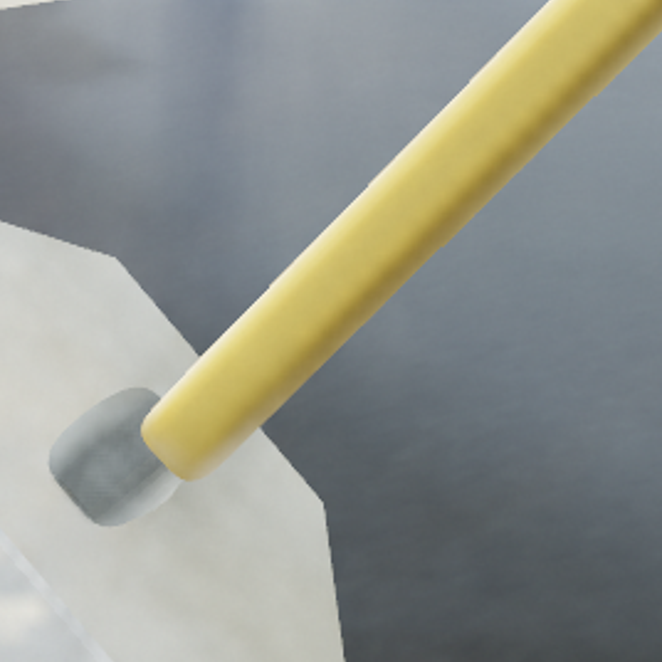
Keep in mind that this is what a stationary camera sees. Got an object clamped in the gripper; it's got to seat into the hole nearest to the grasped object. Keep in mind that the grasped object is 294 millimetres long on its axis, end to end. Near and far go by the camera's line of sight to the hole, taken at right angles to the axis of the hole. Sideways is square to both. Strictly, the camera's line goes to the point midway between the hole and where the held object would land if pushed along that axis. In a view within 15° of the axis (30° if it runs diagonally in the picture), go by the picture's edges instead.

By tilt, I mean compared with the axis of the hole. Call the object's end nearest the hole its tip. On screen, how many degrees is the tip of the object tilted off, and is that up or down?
3.0°, down
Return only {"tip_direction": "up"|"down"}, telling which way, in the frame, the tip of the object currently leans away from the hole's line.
{"tip_direction": "down"}
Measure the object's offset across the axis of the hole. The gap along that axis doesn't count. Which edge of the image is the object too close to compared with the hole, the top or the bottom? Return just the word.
bottom
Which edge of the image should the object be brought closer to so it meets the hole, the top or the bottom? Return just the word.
top
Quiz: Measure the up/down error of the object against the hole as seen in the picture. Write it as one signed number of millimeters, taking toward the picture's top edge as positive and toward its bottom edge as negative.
-1.7 mm
